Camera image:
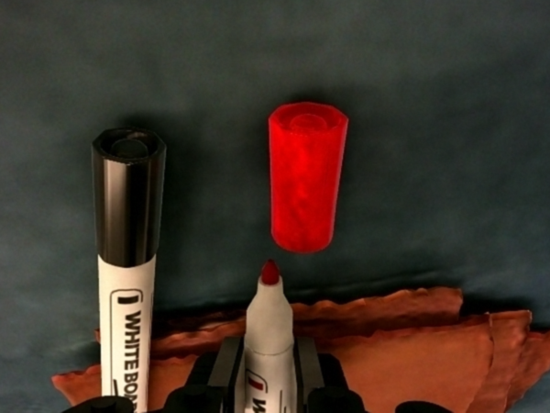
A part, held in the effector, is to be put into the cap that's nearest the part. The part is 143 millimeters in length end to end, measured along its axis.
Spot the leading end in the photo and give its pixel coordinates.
(270, 260)

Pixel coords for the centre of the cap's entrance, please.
(302, 234)

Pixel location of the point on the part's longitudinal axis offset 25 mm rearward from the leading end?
(269, 334)

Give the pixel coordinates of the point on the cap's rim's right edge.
(329, 234)

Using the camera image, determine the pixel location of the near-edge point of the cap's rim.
(302, 251)

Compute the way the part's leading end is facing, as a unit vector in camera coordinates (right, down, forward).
[0.03, -0.90, -0.44]

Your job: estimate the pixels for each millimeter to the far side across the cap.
2.5

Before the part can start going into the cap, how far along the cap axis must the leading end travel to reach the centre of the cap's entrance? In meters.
0.011 m

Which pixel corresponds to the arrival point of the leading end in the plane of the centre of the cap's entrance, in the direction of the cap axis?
(271, 227)

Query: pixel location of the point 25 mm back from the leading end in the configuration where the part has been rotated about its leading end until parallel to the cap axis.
(270, 327)

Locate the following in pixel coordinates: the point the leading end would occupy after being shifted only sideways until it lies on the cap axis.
(300, 268)

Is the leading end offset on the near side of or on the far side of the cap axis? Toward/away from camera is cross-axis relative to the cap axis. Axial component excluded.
far side

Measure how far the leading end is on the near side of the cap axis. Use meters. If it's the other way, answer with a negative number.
-0.002

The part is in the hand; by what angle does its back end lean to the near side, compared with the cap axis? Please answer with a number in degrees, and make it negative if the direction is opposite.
+7

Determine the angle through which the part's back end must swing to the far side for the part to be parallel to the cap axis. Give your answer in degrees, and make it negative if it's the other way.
+7

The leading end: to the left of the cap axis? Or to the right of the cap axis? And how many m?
0.008 m left

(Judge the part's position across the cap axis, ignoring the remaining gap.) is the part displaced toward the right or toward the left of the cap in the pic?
toward the left
